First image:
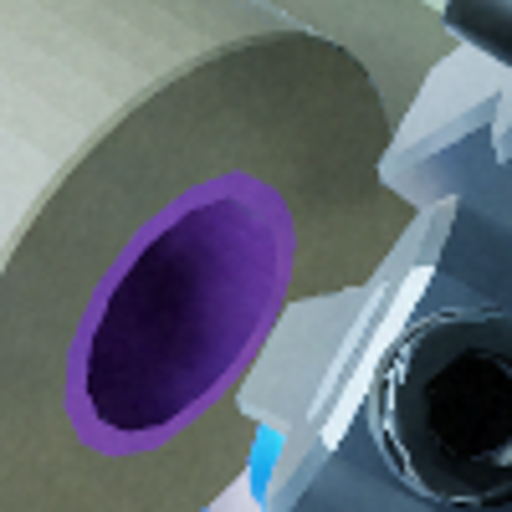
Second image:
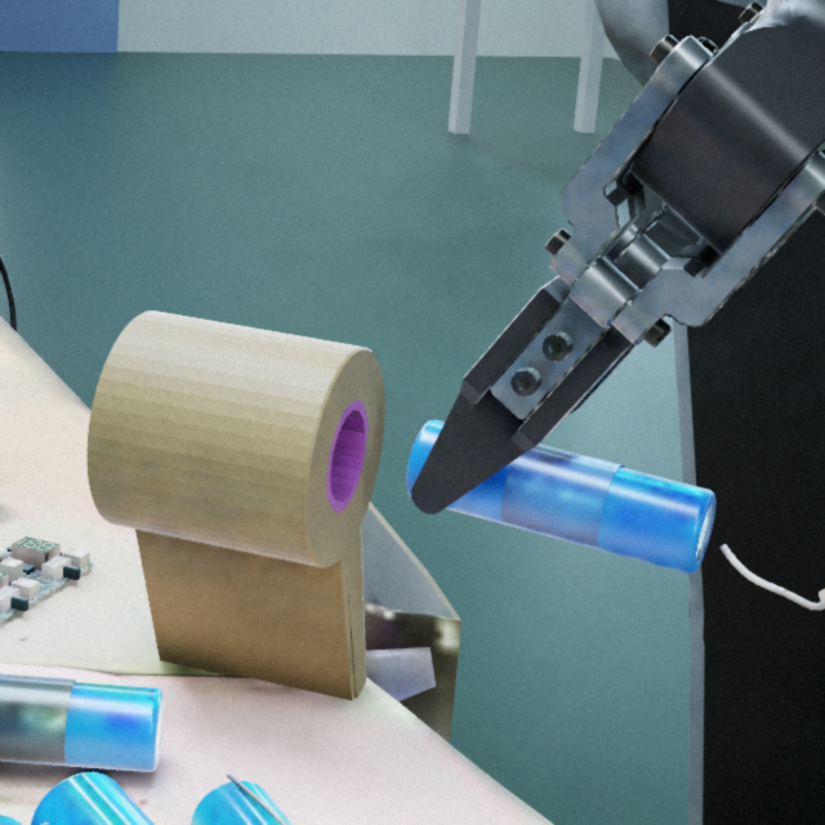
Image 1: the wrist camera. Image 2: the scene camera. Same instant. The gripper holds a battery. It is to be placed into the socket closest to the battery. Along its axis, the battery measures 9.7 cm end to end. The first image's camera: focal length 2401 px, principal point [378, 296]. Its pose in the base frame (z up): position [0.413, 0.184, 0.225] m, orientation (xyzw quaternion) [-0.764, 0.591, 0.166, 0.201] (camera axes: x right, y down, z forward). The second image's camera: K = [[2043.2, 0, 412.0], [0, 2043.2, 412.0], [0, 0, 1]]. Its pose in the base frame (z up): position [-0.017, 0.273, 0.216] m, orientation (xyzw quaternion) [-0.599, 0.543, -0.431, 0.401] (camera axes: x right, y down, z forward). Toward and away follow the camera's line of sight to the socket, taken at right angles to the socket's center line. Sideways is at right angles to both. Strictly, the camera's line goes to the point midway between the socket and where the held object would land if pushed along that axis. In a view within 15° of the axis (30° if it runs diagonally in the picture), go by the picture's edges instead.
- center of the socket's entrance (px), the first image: [187, 316]
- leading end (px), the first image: [324, 406]
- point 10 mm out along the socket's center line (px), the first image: [277, 379]
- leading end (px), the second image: [420, 458]
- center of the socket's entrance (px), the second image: [347, 458]
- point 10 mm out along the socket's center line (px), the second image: [390, 466]
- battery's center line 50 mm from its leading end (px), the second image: [641, 516]
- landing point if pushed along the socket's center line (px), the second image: [350, 445]
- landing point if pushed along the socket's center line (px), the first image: [174, 301]

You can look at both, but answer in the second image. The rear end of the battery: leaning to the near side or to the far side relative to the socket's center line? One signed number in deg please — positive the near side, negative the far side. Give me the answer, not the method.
1.1

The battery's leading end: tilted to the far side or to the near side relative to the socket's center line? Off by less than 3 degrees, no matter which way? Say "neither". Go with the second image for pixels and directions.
neither

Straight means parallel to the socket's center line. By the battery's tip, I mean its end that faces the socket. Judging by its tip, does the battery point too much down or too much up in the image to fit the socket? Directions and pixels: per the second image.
up

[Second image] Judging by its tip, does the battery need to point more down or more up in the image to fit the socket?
down
